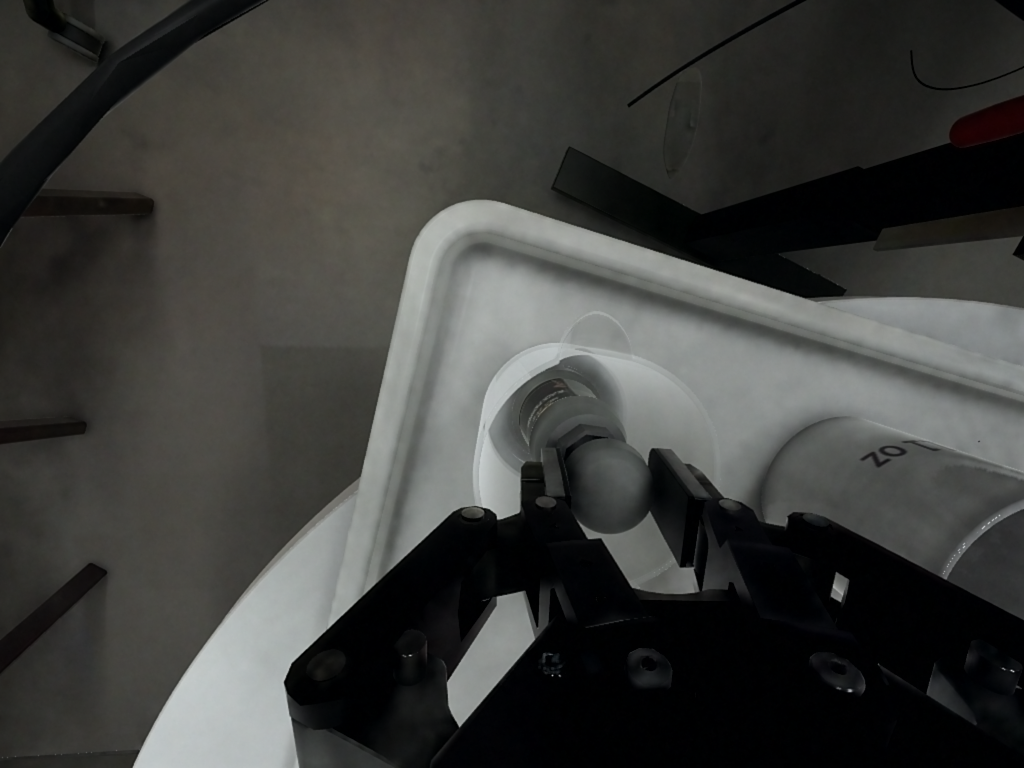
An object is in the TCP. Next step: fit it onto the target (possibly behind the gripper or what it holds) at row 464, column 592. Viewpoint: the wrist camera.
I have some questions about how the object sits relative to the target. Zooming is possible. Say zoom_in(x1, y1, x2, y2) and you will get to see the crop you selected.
zoom_in(530, 390, 700, 560)
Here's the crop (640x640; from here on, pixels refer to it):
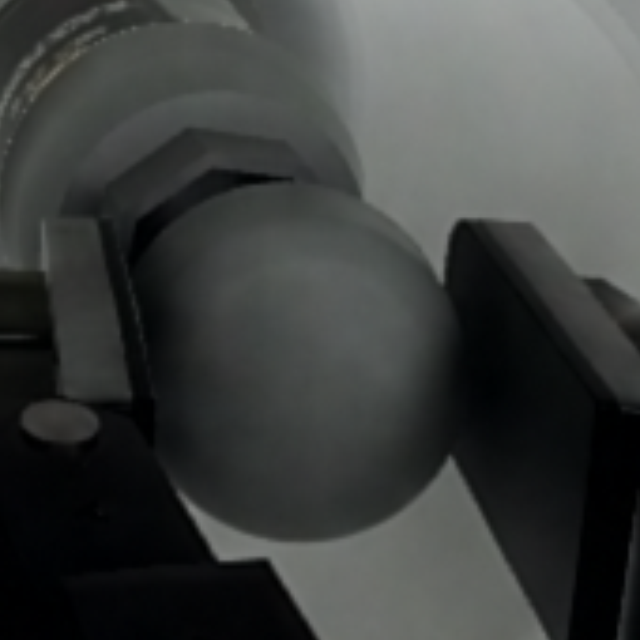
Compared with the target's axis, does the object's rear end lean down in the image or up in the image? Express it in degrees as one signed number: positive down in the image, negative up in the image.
-7
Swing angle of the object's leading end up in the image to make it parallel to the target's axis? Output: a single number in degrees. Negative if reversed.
7
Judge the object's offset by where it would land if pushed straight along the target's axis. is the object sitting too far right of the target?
yes
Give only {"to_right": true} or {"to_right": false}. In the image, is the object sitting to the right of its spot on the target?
{"to_right": true}
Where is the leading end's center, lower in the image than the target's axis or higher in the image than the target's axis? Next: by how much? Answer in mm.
Lower, 5 mm
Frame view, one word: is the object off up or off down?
down
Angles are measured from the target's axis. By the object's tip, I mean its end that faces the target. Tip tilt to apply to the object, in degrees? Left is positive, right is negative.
+5°
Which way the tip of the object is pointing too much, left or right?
It points too much to the right.
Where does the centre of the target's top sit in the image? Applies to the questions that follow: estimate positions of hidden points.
(233, 279)
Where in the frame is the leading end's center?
(282, 351)
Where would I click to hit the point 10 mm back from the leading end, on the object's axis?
(304, 384)
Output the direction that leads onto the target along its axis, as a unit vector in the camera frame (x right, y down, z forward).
[-0.09, -0.20, 0.98]
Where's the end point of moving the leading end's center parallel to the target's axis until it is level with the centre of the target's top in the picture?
(266, 330)
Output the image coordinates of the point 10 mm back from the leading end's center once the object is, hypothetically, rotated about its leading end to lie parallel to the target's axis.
(314, 398)
